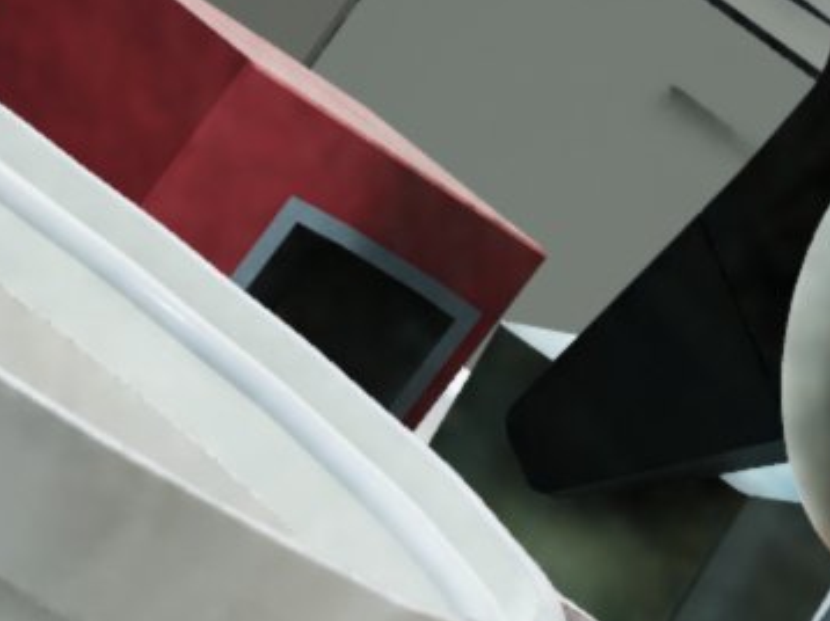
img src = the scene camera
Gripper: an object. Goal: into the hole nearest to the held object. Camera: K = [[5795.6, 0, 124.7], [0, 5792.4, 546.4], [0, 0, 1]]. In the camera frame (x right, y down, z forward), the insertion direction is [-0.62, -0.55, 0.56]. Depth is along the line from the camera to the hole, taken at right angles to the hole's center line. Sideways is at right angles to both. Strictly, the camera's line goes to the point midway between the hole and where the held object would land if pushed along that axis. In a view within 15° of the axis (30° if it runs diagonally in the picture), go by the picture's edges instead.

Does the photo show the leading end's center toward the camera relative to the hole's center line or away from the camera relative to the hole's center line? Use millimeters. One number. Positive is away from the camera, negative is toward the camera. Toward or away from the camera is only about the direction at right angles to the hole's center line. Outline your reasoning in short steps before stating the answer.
Leading end at [523, 412], hole at [320, 348]
Gap along the axis ≈ 31.3 mm
Pushed straight in, it lands at [351, 269]
Its miss has a component of 26.8 px toward the camera
Scale that way ≈ 4.68 px/mm
Offset = 26.8 / 4.68 = 5.7 mm
=> -5.7
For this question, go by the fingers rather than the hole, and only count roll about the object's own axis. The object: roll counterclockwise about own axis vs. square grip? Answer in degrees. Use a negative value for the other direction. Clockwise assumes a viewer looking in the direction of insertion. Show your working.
Across its leading end, its midline runs from [477, 490] to [569, 334]
Square in the fingers, that would run from [471, 488] to [575, 336]
So it's rolled about 9° counterclockwise
=> 9
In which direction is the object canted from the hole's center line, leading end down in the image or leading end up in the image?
down
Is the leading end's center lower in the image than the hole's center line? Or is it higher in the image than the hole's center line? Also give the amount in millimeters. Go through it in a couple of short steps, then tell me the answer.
Leading end at [523, 412], hole at [320, 348]
Gap along the axis ≈ 31.3 mm
Pushed straight in, it lands at [351, 269]
Its miss has a component of 79.9 px up in the image
Scale that way ≈ 8.39 px/mm
Offset = 79.9 / 8.39 = 9.5 mm
=> higher, 9.5 mm
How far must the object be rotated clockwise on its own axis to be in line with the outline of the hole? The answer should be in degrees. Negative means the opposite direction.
9
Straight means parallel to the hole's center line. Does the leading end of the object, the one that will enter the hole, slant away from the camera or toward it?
toward
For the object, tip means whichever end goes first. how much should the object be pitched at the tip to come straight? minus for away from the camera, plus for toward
-7°
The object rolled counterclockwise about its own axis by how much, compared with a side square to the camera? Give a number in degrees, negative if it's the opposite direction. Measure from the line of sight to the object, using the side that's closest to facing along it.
11
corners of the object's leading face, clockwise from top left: [494, 319], [641, 348], [550, 500], [400, 479]
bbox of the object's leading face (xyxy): [400, 319, 641, 500]
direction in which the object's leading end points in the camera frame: [-0.71, -0.54, 0.46]
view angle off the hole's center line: 56°
